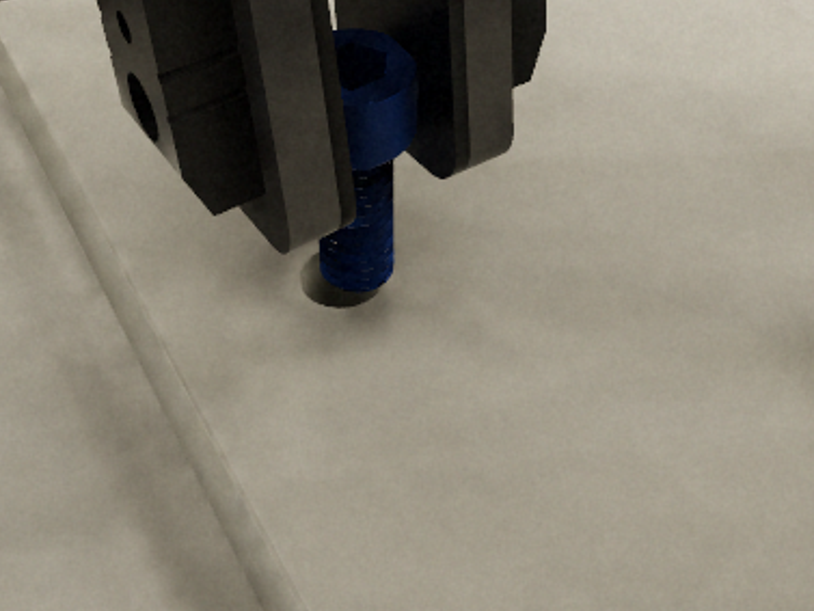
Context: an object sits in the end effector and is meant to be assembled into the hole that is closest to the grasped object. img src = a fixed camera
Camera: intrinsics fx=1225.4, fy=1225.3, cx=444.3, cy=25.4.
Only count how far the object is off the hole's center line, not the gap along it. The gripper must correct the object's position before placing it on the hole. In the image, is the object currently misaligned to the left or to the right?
To the right
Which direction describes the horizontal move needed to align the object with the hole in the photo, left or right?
Left
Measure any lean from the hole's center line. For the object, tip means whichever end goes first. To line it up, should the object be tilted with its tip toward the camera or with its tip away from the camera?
Tilt it 2° with its tip toward the camera.
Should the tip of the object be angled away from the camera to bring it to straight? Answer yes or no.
no
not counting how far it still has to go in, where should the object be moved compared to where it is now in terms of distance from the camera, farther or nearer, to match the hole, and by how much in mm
farther, 3.3 mm
